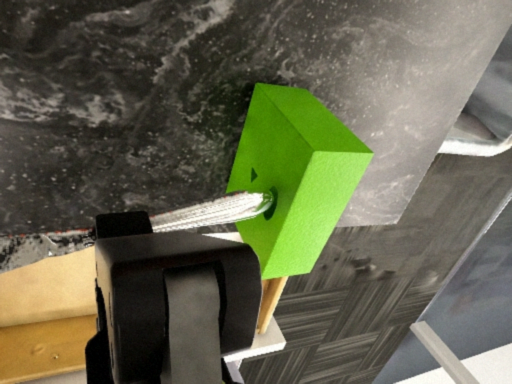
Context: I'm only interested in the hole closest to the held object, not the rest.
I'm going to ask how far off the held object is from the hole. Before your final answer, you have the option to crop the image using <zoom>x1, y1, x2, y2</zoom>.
<zoom>120, 90, 290, 260</zoom>
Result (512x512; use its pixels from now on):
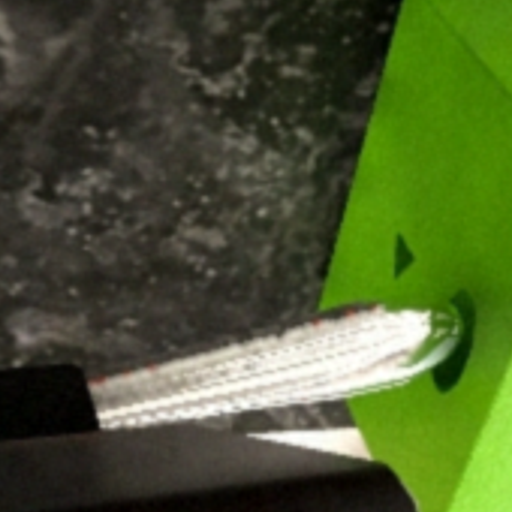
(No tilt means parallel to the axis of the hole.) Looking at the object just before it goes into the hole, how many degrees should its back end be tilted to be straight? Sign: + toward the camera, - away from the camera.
-8.4°
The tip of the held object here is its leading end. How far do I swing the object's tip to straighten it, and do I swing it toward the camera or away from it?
8.4°, toward the camera
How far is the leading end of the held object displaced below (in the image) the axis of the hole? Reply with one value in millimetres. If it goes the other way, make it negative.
-2.7
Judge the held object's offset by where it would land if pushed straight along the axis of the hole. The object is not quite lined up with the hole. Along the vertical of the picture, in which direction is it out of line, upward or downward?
Upward
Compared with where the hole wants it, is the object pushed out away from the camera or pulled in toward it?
Pulled in
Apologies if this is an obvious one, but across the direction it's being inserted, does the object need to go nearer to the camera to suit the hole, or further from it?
further
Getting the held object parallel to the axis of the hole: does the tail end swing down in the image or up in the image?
up
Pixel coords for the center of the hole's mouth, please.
(452, 342)
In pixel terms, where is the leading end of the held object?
(457, 328)
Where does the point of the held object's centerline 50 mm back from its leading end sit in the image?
(229, 370)
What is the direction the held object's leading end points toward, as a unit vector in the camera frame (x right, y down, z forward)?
[0.81, -0.13, 0.57]
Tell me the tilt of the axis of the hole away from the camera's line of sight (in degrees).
61.6°
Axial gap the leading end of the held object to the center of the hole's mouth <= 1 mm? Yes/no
yes
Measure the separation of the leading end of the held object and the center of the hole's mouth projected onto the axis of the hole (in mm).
0.5 mm
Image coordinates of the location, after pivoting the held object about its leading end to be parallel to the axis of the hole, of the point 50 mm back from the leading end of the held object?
(211, 337)
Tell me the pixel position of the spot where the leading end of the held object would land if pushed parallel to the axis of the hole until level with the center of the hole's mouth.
(460, 328)
